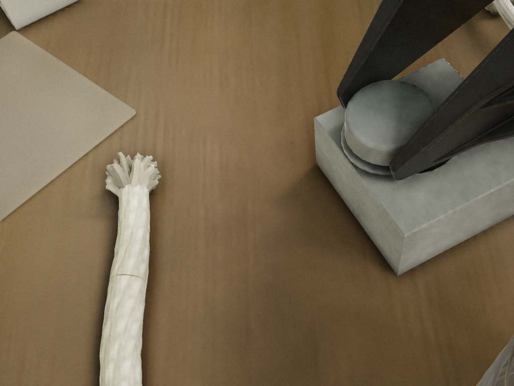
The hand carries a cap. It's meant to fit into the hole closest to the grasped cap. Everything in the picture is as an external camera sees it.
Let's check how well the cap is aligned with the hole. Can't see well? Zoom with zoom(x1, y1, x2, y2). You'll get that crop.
zoom(254, 20, 514, 280)
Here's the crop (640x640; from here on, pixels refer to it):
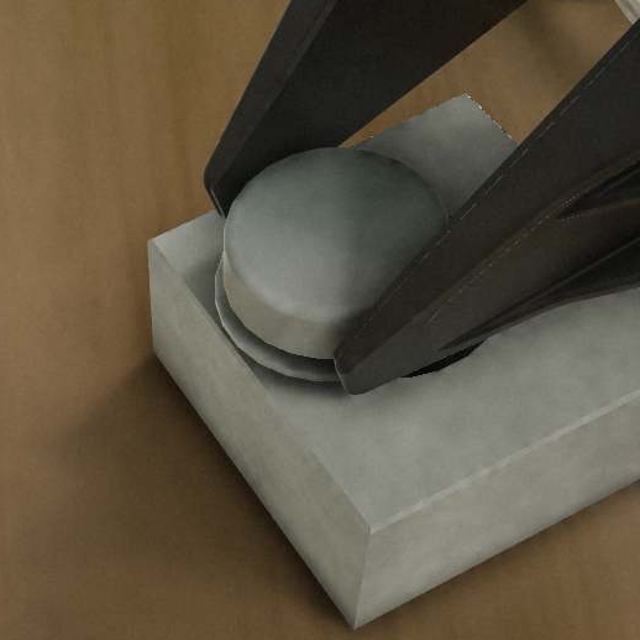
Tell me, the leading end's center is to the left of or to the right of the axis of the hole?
Left
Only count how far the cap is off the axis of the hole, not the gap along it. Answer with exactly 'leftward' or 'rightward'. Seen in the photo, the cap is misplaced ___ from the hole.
leftward
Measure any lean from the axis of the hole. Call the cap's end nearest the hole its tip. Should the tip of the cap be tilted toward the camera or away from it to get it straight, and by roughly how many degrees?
Toward the camera, 3.3°
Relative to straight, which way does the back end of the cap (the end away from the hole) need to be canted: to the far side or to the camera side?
Far side
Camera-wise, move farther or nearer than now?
Farther
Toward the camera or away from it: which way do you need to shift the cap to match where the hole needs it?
Away
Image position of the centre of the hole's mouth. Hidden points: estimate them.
(387, 287)
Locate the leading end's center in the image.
(328, 289)
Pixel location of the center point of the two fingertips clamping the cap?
(280, 291)
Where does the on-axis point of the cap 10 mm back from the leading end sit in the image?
(334, 244)
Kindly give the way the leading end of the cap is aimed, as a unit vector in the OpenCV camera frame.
[0.10, 0.50, 0.86]
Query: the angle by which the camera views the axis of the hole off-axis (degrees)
39.1
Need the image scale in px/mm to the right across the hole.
7.5
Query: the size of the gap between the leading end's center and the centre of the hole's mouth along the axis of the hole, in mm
2
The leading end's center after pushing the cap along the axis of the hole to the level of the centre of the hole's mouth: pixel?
(327, 299)
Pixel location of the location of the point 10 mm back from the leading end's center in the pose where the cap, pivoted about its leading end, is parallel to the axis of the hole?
(333, 241)
